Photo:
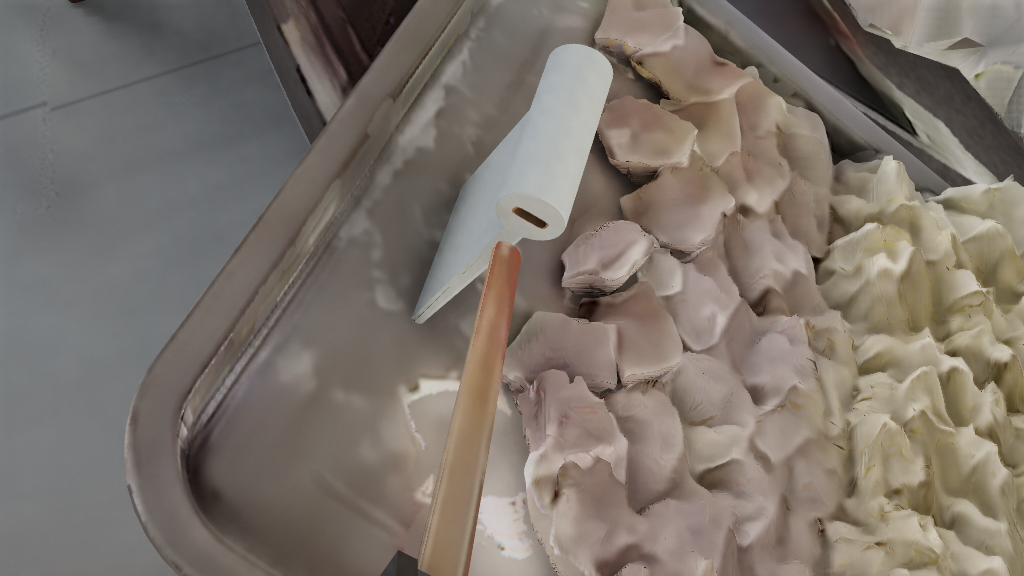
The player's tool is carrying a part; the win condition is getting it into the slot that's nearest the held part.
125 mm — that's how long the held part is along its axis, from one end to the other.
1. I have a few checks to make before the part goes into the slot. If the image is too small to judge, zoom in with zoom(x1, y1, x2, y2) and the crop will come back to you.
zoom(440, 190, 610, 360)
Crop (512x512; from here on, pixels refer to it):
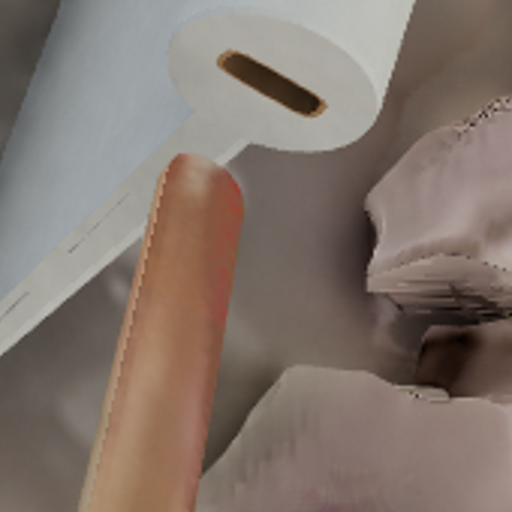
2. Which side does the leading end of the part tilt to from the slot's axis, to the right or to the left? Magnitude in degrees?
4.5° left
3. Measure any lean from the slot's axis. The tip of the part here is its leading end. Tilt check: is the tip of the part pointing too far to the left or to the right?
left
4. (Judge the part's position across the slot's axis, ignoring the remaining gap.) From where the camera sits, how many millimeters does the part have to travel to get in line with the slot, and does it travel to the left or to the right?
2.5 mm, to the right
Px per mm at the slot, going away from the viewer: 7.7
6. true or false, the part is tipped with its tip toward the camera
false
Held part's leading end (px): (206, 171)
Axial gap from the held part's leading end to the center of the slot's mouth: 7.4 mm
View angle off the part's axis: 36.7°
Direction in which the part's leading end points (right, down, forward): [0.12, -0.61, 0.78]
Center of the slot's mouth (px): (271, 84)
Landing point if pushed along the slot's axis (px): (232, 94)
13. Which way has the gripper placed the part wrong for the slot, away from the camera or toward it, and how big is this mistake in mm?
Away from the camera, 2.9 mm.
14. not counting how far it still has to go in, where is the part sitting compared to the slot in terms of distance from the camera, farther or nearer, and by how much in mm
farther, 2.9 mm
